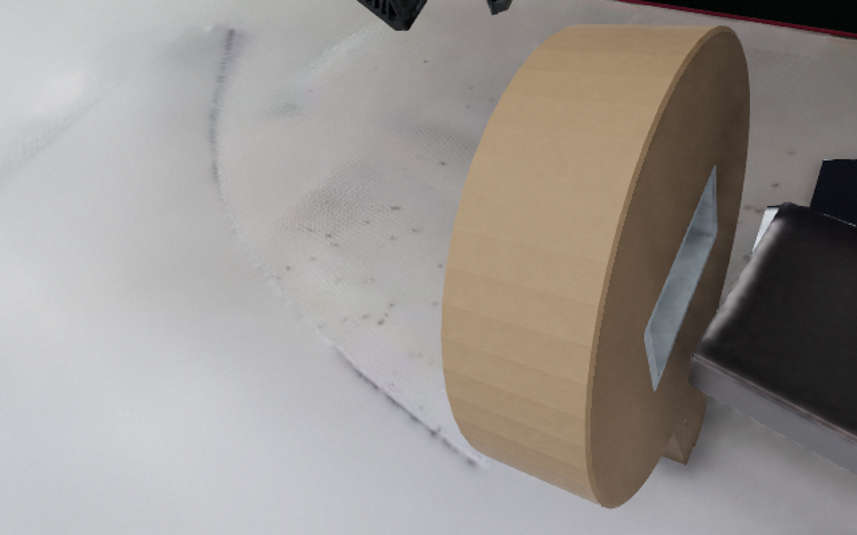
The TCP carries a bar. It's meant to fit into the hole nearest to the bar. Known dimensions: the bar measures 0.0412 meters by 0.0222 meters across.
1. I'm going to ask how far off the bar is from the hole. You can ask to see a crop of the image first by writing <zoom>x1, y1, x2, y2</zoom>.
<zoom>437, 80, 857, 500</zoom>
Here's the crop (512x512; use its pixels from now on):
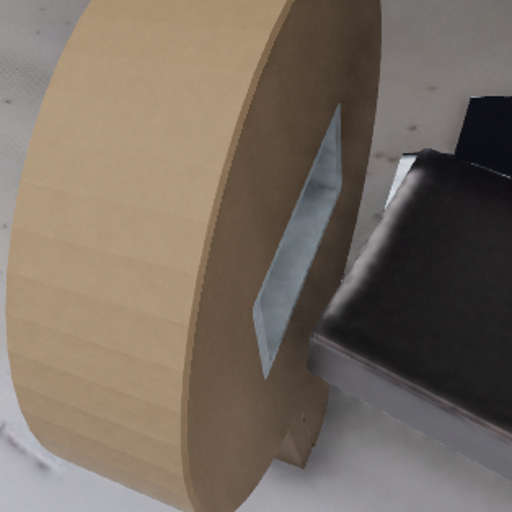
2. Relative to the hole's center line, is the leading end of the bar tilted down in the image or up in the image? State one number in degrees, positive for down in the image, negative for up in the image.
-13
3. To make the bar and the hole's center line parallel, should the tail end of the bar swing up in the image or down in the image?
up
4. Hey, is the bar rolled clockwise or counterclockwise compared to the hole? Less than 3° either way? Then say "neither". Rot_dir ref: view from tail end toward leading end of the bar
counterclockwise
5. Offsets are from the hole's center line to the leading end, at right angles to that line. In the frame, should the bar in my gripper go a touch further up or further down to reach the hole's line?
up
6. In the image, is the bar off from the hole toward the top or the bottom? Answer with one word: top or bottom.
bottom
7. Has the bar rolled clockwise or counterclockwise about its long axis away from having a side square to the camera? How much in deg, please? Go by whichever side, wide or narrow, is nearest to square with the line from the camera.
clockwise, 22°
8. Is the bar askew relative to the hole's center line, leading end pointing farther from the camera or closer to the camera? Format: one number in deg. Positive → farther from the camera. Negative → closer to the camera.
-2
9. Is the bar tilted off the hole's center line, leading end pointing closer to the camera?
yes
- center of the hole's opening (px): [302, 240]
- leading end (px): [361, 261]
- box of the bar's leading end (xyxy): [303, 142, 423, 370]
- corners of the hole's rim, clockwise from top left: [335, 118], [337, 194], [270, 363], [259, 299]
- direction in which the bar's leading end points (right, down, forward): [-0.76, -0.43, 0.48]
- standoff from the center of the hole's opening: 11.0 mm
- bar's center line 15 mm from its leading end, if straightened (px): [453, 282]
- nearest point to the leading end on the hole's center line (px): [363, 254]
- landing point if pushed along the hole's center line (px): [300, 247]
